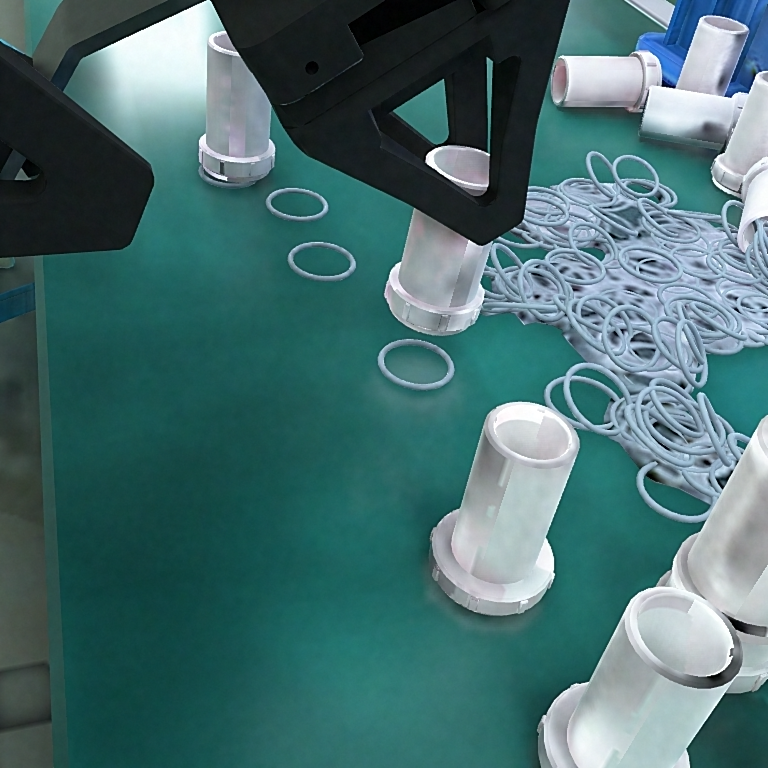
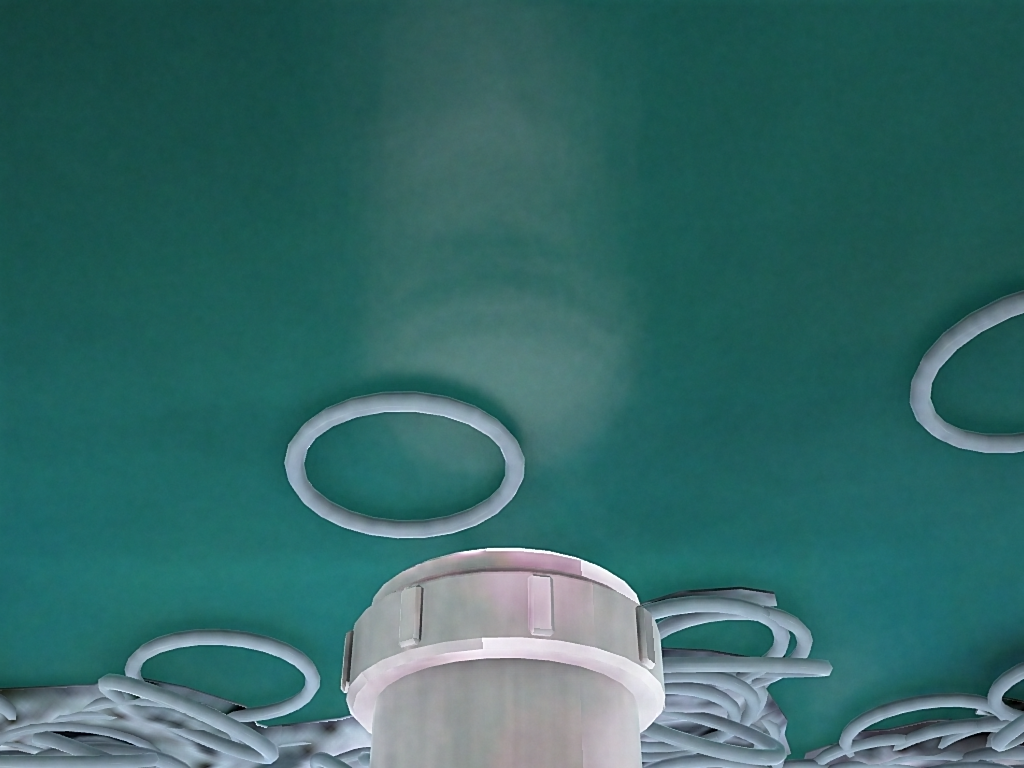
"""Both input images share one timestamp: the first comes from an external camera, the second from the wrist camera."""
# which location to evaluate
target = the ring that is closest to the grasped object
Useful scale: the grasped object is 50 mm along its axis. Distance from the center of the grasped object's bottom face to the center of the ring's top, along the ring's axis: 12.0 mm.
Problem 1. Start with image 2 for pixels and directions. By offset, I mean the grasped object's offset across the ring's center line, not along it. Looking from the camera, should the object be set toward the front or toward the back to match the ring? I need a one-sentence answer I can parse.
It should be set toward the front.

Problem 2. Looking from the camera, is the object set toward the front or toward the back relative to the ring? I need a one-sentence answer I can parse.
It is set toward the back.

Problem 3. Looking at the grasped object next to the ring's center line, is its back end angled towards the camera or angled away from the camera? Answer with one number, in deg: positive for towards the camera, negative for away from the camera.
-3

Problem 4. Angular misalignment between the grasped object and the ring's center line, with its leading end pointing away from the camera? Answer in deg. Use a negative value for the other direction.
-3

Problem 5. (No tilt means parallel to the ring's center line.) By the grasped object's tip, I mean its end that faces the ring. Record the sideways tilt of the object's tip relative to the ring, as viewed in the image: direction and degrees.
Right, 2°

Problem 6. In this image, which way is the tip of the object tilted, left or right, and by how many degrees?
Right, 2 degrees
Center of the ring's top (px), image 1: x=416, y=362
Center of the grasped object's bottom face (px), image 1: x=430, y=310
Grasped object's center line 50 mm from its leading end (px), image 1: x=469, y=166
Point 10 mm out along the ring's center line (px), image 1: x=421, y=336
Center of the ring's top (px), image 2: x=405, y=476
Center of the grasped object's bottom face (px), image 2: x=505, y=609
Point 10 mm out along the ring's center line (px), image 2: x=402, y=562
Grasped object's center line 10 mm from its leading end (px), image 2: x=505, y=707
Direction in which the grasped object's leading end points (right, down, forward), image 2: [0.00, -0.80, 0.60]
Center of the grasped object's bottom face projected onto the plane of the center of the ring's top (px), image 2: x=502, y=508
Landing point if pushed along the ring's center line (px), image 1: x=423, y=341

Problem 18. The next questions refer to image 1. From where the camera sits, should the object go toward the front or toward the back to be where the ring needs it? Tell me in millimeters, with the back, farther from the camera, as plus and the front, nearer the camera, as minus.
-12 mm

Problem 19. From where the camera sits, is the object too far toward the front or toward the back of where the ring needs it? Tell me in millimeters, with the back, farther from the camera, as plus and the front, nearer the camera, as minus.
+12 mm
